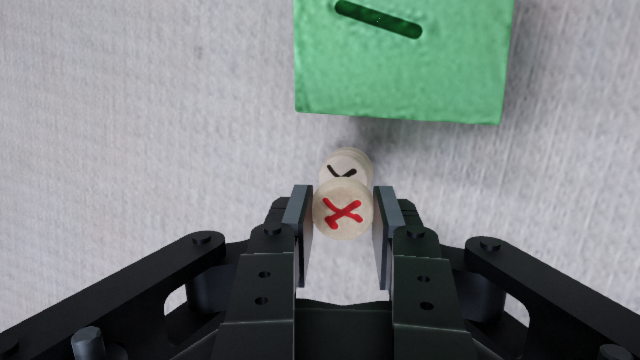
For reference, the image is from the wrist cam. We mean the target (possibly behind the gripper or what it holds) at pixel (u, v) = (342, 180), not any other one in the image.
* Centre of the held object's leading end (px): (342, 203)
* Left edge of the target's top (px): (317, 178)
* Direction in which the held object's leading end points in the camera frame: [0.06, -0.37, 0.93]
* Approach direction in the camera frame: [0.31, -0.22, 0.93]
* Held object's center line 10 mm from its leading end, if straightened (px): (335, 210)
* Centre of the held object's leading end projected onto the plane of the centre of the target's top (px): (358, 187)
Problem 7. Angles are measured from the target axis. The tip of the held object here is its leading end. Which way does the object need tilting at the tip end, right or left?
Right
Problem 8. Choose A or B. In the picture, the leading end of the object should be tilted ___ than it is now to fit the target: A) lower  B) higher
A
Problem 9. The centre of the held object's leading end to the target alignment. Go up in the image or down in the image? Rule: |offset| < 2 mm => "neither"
Up
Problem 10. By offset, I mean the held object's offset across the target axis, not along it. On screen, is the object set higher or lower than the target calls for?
lower
